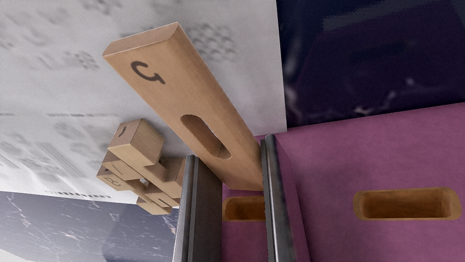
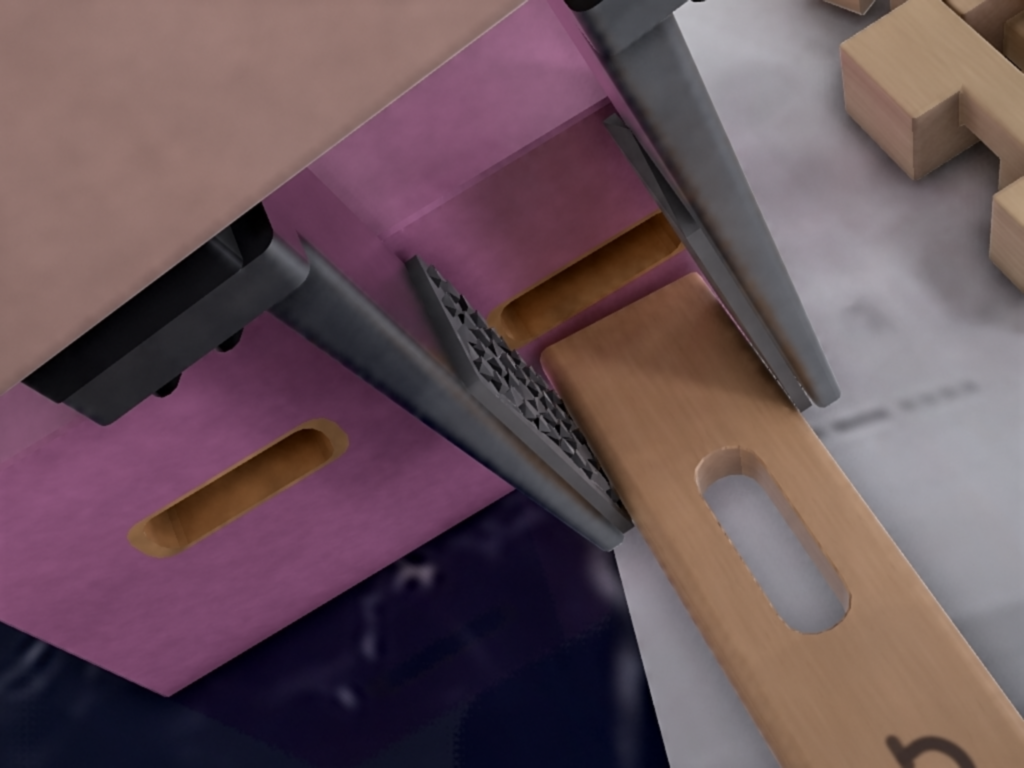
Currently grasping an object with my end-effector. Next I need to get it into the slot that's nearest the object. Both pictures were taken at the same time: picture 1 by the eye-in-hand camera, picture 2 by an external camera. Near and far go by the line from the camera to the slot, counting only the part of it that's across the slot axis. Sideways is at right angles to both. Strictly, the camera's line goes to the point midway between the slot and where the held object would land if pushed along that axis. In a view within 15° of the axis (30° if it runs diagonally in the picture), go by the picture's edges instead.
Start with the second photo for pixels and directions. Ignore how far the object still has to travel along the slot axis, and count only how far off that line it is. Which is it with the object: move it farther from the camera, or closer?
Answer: Move it closer to the camera, 13 mm.
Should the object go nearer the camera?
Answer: Yes
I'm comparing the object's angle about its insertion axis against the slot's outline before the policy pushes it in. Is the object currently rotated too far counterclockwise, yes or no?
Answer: No.
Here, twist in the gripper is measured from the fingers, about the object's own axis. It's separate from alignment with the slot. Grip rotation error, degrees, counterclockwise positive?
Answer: -14.4°
